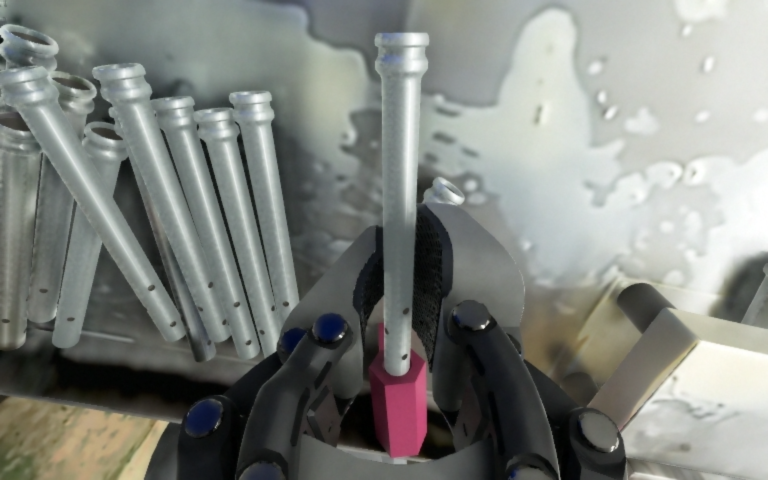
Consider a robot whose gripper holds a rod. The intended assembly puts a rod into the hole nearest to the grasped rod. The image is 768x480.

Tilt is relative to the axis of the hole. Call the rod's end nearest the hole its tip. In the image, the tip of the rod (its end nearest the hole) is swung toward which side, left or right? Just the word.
left

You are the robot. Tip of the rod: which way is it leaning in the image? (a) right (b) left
b

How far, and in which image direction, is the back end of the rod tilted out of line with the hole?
3° to the right

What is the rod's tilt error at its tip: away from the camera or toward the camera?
The tip is off by 2° away from the camera.

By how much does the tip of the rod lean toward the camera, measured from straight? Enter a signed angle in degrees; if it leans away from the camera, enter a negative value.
-2°

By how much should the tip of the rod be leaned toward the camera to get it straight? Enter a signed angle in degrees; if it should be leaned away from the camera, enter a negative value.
2°

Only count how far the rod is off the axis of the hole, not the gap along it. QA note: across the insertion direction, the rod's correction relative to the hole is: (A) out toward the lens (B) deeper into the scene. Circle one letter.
B
